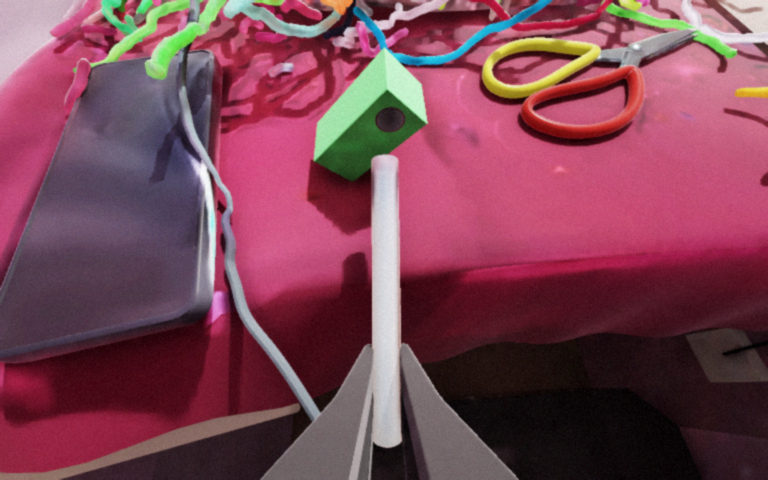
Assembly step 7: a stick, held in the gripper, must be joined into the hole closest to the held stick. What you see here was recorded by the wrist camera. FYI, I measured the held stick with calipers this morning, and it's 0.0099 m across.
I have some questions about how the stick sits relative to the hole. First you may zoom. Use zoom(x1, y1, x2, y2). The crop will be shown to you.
zoom(270, 80, 480, 290)
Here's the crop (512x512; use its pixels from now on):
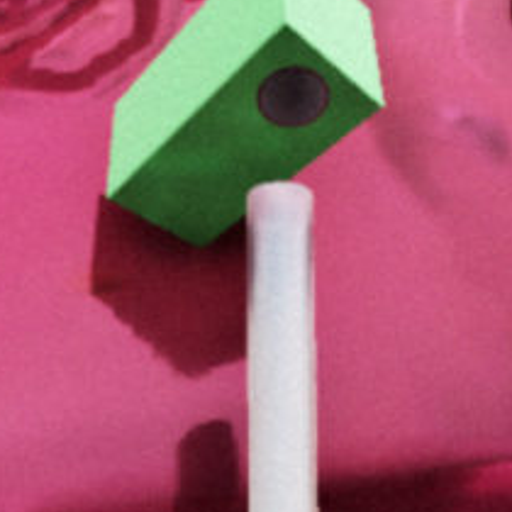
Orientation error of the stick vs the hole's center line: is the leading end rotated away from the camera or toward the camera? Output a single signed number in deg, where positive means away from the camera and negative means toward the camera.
-21
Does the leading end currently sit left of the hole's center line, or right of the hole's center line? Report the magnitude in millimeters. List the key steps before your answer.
Leading end at x=280, y=195, hole at x=293, y=98
Gap along the axis ≈ 21.3 mm
Pushed straight in, it lands at x=274, y=99
Its miss has a component of 18.5 px left
Scale that way ≈ 5.96 px/mm
Offset = 18.5 / 5.96 = 3.1 mm
So: left, 3.1 mm
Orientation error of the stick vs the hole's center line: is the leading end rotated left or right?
right
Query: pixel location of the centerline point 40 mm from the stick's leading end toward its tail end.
x=282, y=456
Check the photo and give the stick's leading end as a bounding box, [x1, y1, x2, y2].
[247, 181, 312, 207]
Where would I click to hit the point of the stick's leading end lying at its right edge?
x=312, y=194
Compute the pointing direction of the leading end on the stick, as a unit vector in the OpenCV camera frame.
[-0.01, -0.99, 0.12]
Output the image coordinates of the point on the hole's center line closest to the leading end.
x=300, y=194
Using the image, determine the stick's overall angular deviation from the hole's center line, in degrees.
21 deg
